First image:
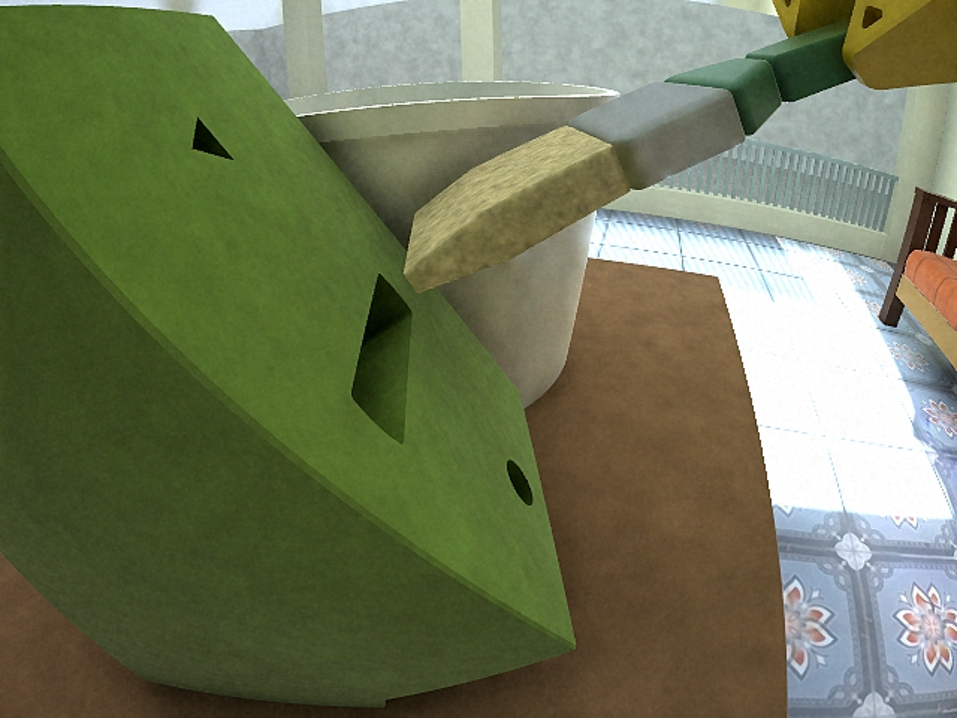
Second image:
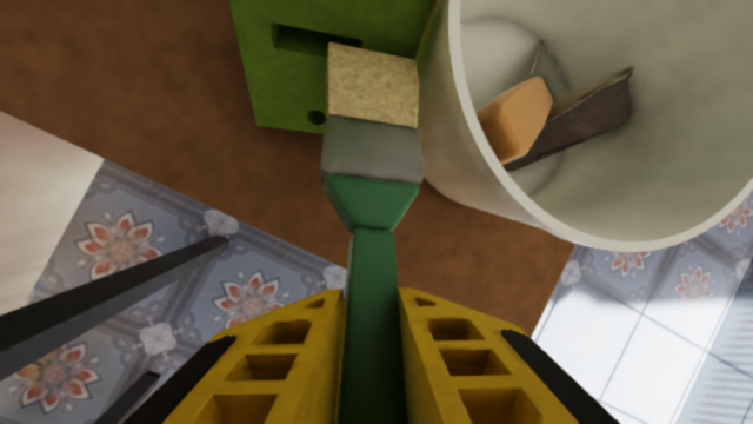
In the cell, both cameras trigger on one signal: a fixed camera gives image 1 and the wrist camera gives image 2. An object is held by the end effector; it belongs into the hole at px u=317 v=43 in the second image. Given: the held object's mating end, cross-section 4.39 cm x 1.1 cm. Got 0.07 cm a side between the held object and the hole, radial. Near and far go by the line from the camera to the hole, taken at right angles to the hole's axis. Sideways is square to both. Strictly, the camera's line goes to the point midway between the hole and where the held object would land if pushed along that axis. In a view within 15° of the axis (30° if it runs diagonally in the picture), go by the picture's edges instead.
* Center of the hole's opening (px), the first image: [388, 344]
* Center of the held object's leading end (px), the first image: [415, 246]
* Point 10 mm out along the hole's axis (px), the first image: [430, 316]
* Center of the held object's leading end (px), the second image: [372, 55]
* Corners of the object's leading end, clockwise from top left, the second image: [328, 40], [416, 59], [412, 68], [327, 51]
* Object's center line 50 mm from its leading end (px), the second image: [371, 136]
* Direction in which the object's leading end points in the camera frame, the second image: [0.00, -0.91, 0.41]
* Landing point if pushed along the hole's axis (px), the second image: [372, 44]
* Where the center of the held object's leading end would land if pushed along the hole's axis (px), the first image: [385, 267]
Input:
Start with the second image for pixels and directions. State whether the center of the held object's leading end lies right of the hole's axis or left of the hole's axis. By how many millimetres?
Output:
Right, 27.5 mm
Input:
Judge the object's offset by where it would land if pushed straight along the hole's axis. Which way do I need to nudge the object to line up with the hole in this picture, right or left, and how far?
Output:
Left, 27.5 mm
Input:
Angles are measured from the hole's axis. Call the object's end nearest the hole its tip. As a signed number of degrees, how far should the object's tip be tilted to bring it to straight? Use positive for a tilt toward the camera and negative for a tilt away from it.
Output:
-5°
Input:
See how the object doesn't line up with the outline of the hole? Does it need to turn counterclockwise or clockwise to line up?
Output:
counterclockwise
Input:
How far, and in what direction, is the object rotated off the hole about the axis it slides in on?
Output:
2 degrees clockwise
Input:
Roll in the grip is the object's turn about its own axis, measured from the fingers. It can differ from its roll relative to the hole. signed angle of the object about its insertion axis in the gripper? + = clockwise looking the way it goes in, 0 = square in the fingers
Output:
+12°
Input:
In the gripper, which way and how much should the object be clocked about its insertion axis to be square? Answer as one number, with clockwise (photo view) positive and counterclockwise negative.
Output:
-12°
